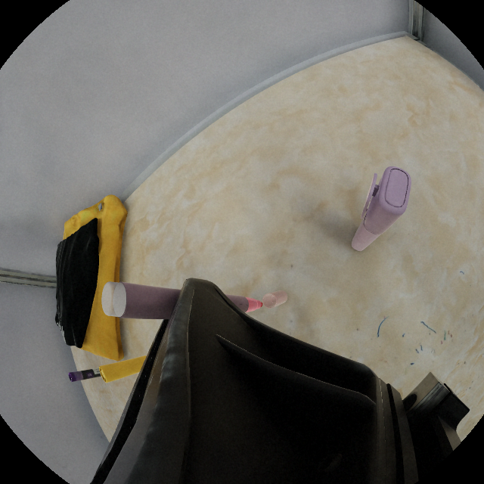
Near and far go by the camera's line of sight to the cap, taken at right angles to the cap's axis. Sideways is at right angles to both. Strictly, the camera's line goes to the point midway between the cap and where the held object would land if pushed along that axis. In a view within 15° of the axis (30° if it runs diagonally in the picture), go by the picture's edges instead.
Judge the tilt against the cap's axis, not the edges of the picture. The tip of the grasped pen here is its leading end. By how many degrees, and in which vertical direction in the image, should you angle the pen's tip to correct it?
7° up
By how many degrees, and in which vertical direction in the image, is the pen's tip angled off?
7° down
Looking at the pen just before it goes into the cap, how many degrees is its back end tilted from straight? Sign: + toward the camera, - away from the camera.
-7°
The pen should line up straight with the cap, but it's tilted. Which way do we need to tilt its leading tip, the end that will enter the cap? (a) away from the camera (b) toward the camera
a
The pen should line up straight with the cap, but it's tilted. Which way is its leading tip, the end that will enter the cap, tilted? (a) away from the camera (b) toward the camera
b
